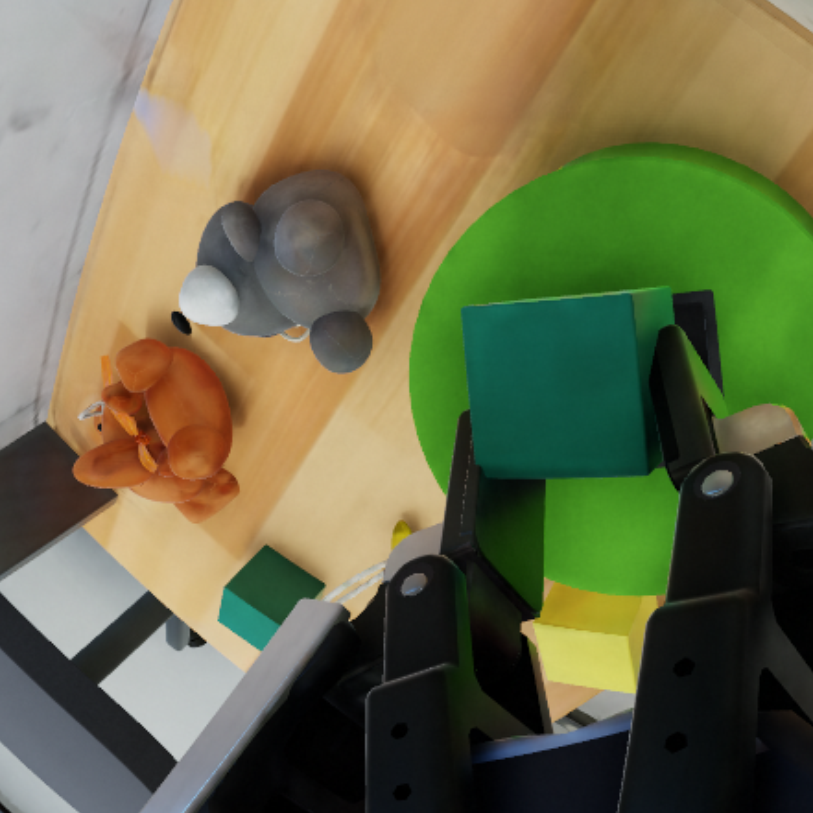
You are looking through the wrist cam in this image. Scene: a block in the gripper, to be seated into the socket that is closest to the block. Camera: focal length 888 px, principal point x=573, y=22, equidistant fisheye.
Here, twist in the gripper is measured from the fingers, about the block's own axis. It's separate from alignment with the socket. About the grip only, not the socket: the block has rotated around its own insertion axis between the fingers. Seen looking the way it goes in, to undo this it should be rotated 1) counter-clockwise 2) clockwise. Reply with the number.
1

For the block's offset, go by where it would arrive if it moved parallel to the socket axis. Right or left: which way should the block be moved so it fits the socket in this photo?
right

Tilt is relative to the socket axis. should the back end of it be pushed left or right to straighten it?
right

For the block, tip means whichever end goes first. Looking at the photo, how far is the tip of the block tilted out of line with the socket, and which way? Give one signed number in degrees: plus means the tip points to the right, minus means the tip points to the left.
11°

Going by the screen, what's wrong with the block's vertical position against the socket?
It's high

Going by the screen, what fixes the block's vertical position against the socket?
Bring it lower
